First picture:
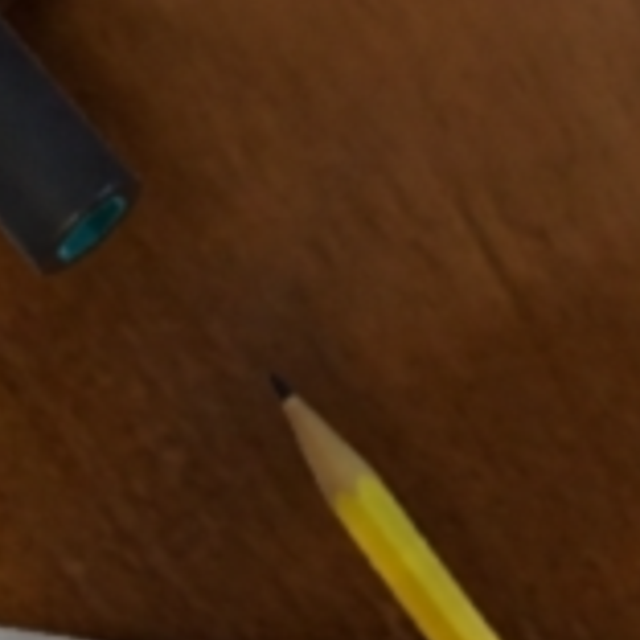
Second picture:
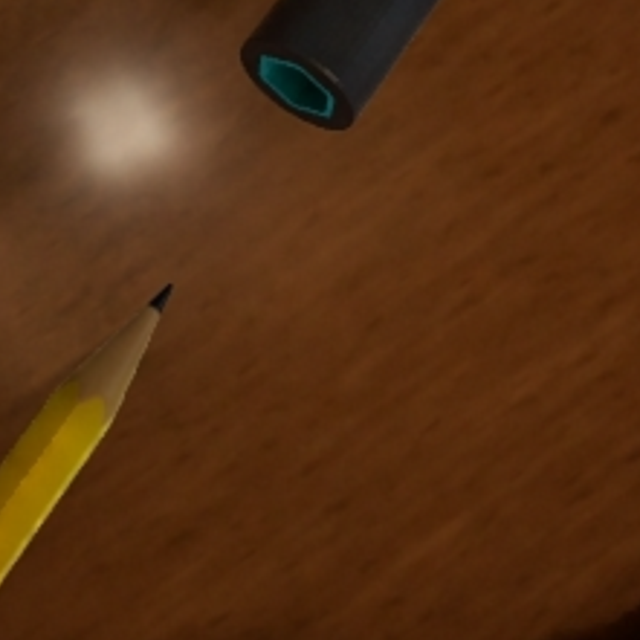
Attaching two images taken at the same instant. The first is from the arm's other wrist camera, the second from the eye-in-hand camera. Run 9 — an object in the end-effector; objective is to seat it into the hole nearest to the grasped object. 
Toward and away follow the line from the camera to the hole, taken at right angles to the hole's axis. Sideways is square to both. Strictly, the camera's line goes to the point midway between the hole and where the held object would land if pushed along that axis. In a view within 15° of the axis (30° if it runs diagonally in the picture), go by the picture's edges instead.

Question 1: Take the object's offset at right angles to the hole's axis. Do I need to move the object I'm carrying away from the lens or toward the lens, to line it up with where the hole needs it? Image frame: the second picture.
I need to move it toward the lens.
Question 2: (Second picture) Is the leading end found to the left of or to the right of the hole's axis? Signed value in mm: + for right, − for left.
1.9
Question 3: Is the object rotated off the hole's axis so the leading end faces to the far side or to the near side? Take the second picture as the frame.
far side
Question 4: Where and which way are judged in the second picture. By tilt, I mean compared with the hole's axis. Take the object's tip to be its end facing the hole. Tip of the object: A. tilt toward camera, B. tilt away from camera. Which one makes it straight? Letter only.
A
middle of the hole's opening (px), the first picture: (91,228)
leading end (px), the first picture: (269,371)
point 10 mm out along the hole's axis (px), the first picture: (141,285)
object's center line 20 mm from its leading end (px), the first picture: (359,499)
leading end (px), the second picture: (172,283)
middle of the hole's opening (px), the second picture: (295,86)
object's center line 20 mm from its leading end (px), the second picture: (78,414)
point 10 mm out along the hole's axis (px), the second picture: (253,145)
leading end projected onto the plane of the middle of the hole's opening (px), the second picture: (299,106)
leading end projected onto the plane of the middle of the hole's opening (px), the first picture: (121,205)
